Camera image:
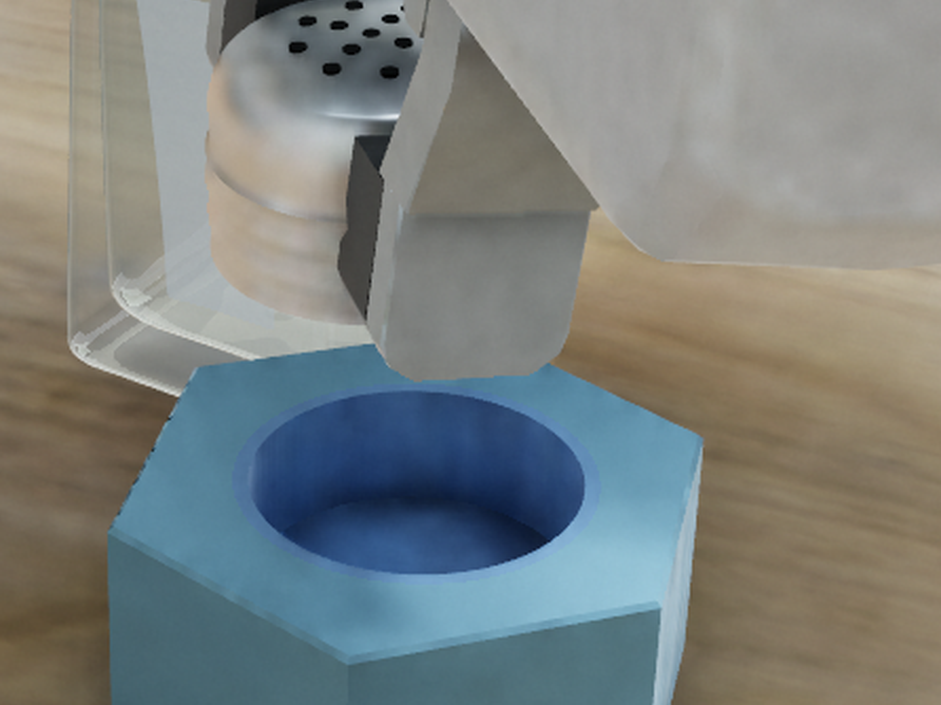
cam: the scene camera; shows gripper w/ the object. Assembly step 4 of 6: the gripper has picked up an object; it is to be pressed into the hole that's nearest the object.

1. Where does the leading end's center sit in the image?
(379, 236)
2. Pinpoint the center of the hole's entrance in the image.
(418, 478)
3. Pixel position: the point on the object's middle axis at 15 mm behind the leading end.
(374, 102)
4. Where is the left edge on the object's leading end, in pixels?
(210, 238)
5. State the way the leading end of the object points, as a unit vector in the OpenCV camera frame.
[-0.07, 0.83, 0.55]
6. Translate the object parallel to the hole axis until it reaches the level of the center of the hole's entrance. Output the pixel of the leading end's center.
(373, 447)
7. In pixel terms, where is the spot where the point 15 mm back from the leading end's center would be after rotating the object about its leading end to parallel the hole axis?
(383, 100)
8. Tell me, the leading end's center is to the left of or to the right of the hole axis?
Left
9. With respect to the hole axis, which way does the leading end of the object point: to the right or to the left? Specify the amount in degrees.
3° right
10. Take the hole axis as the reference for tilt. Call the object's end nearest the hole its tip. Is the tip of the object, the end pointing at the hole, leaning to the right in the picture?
Yes
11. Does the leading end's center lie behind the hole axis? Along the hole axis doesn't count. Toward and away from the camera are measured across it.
Yes
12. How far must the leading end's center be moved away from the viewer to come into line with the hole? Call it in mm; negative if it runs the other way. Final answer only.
-6
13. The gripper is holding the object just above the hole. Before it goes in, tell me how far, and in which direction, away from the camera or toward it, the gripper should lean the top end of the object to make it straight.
2 degrees, away from the camera
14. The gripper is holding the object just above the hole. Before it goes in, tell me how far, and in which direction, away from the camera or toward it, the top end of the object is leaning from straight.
2 degrees, toward the camera
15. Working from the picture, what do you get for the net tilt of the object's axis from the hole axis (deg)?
4
